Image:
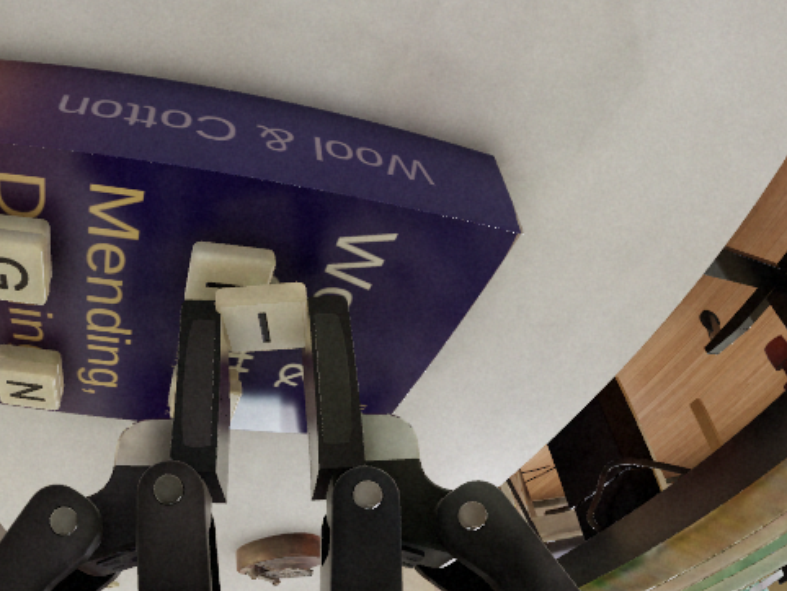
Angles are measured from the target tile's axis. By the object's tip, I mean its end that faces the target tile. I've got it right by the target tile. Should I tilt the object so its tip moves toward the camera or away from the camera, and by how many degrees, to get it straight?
Tip away from the camera, 4°
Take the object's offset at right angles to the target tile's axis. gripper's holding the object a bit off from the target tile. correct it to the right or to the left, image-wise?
to the left
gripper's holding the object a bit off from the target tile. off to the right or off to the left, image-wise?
to the right
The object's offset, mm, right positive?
7.9 mm
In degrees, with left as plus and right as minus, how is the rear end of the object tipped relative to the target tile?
+3°
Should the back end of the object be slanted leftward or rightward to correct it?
It should be slanted rightward.
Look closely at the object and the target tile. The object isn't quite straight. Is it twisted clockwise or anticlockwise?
anticlockwise
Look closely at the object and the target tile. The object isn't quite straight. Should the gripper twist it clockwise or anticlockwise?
clockwise
